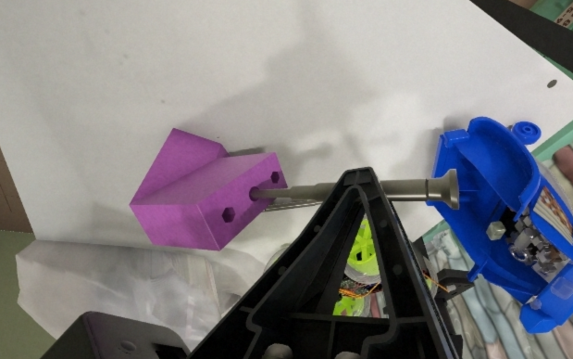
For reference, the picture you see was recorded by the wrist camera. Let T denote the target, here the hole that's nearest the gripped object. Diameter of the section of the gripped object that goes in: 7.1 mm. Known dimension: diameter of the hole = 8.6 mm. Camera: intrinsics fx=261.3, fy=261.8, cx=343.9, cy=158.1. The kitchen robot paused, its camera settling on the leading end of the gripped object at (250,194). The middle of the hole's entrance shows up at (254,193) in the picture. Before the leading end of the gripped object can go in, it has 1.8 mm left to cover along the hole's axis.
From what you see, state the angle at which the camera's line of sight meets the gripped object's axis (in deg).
45

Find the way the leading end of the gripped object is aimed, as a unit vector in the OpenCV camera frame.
[-0.90, 0.08, 0.43]

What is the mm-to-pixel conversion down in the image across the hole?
1.8

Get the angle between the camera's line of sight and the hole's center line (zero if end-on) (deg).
46

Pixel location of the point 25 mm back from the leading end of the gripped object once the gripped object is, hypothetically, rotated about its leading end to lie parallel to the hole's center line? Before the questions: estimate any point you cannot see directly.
(287,192)

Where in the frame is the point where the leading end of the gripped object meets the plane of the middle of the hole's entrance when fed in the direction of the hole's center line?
(248,194)

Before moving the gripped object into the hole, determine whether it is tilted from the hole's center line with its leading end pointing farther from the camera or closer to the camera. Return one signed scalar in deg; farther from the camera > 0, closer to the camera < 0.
1

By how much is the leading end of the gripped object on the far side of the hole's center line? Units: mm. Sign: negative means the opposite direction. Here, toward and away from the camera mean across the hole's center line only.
-4.9

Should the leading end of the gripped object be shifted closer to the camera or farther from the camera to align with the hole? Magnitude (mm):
4.9 mm farther

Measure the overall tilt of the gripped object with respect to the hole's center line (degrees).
1
